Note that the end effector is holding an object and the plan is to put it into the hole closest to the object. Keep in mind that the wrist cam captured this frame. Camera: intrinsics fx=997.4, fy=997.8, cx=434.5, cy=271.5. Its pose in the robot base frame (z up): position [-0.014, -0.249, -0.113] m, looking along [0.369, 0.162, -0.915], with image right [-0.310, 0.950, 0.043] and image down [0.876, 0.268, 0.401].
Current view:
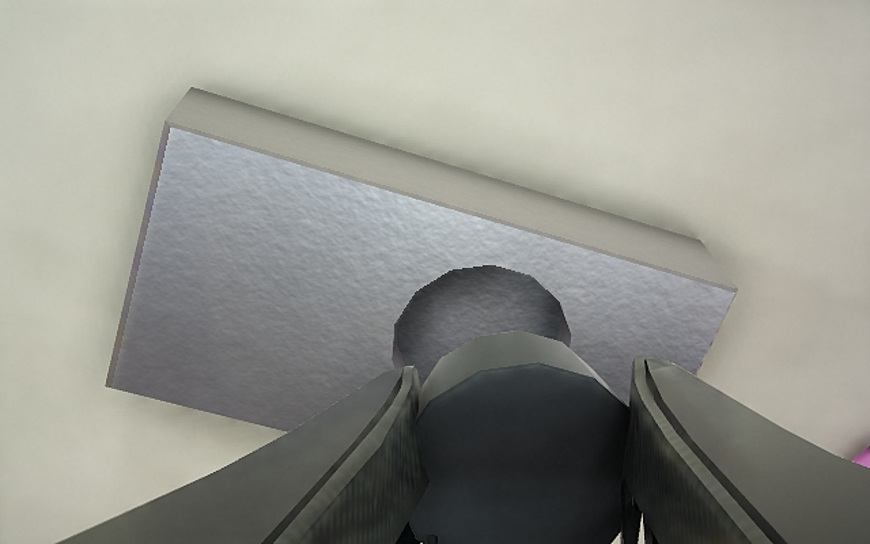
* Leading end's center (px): (507, 410)
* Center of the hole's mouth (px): (481, 347)
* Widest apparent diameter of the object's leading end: 188 px
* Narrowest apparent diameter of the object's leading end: 161 px
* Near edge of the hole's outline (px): (465, 266)
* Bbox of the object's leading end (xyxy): [414, 324, 600, 490]
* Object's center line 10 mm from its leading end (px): (520, 466)
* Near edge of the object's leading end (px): (491, 326)
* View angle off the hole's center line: 28.4°
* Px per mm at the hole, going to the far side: 7.2
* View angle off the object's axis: 31.0°
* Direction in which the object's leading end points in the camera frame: [-0.04, -0.38, 0.92]
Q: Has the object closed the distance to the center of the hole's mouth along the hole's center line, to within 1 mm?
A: No
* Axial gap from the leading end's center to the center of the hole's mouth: 22.2 mm
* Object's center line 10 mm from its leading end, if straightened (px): (519, 468)
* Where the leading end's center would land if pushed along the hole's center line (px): (487, 312)
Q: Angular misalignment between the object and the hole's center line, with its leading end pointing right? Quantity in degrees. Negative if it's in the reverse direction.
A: -0.3
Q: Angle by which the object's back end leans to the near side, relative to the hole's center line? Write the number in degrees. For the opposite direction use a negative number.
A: 1.2
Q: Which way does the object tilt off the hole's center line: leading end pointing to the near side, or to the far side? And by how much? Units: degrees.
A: Far side, 1.2°
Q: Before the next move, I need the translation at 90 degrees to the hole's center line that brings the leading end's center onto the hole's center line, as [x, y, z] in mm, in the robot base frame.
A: [4.7, 0.9, 0.0]
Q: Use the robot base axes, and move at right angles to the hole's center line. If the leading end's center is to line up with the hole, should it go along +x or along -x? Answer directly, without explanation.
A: +x
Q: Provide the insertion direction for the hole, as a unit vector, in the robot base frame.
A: [0.00, 0.00, -1.00]
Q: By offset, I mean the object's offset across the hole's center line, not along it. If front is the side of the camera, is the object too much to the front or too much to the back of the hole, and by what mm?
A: Too much to the front, 4.5 mm.
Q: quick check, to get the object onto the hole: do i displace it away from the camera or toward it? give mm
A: away from the camera, 4.5 mm
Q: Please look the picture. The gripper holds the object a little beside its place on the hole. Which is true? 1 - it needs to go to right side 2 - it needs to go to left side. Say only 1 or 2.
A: 2
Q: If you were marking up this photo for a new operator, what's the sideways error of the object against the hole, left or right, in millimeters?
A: Right, 1.5 mm
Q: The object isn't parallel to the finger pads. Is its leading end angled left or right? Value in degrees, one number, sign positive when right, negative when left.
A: -6.4
